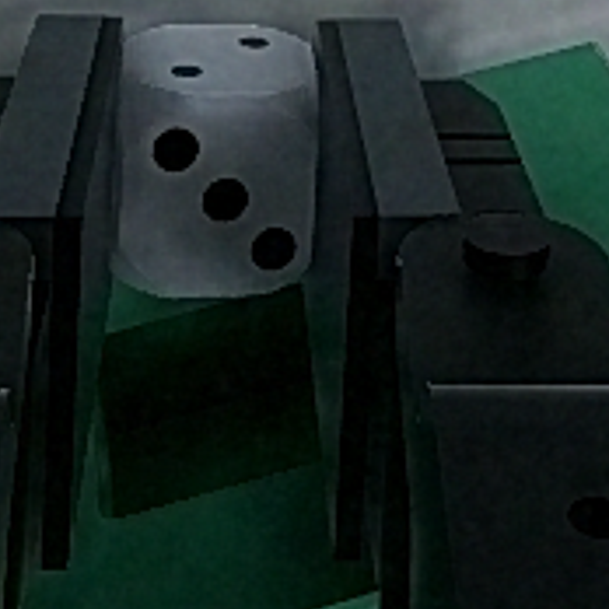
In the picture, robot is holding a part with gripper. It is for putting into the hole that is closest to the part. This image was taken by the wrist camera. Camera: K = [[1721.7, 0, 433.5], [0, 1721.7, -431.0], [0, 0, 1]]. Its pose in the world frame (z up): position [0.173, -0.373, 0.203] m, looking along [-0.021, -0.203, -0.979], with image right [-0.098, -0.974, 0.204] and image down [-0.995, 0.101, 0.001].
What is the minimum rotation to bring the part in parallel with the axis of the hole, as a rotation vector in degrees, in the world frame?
[-2, -6, 14]
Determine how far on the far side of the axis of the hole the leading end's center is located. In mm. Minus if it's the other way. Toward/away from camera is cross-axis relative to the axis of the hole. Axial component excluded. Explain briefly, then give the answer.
Leading end at (205,251), hole at (230,386)
Gap along the axis ≈ 9.5 mm
Pushed straight in, it lands at (225,353)
Its miss has a component of 33.0 px further from the camera
Scale that way ≈ 8.21 px/mm
Offset = 33.0 / 8.21 = 4.0 mm
Answer: 4.0
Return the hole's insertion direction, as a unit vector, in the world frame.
[-0.98, -0.08, -0.20]
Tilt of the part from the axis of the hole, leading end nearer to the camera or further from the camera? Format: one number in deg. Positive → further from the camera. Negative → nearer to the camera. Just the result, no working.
-6
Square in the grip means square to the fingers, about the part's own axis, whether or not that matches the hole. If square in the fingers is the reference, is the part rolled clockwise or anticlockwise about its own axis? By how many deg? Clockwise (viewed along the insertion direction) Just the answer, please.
Anticlockwise, 7°
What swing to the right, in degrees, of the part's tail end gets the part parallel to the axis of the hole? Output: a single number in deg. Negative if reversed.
-14
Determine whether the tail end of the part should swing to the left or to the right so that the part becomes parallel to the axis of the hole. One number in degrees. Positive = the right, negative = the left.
-14
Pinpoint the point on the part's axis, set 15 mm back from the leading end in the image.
(220,68)
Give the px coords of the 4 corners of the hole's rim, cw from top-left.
(86,339), (339,271), (391,440), (98,524)
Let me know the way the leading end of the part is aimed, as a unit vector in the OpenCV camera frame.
[-0.09, 0.99, 0.09]
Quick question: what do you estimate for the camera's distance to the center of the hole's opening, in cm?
15.0 cm
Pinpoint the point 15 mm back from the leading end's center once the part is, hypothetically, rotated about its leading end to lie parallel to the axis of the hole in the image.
(174,83)
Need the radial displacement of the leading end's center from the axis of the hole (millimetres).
4.0 mm
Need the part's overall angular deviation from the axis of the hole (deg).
15°
